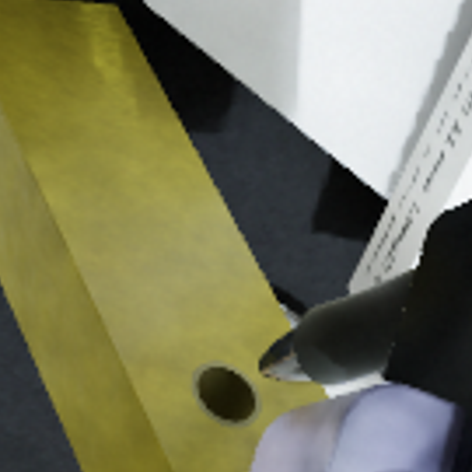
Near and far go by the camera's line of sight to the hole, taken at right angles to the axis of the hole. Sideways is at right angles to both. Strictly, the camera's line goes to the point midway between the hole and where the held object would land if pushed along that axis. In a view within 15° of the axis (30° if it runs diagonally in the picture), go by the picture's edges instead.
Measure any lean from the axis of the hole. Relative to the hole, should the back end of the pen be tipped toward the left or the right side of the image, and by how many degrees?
Toward the left side, 14 degrees
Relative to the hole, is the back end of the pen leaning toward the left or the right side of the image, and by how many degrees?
Toward the right side, 14 degrees
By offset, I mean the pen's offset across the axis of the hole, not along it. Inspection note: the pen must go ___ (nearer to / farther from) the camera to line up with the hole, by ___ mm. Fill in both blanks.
Nearer to, 3.3 mm
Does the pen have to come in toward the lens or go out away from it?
in
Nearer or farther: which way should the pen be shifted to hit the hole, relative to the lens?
Nearer
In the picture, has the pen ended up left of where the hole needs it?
No
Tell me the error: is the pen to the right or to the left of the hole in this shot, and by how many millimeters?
To the right, 2.0 millimeters
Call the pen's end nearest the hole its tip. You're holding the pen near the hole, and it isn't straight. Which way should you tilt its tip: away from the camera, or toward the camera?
toward
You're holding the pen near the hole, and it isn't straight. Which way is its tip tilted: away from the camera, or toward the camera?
away
